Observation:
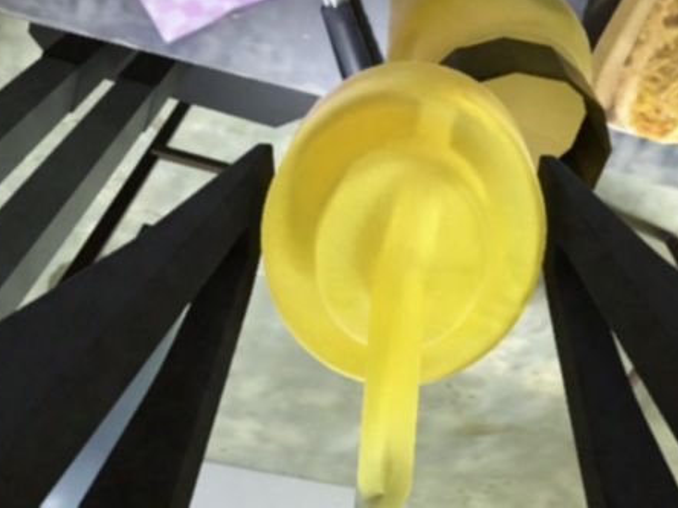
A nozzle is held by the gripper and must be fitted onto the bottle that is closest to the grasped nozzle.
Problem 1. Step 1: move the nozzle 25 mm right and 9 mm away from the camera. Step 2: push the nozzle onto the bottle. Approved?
Not yet. Swing the nozzle's tail end 18° away from the camera, pivoting on its leading end. Then make that move, and guide it straight on.
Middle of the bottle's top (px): [512, 155]
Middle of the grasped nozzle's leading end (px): [406, 188]
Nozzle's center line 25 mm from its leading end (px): [400, 276]
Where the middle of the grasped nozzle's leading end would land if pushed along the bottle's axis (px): [405, 143]
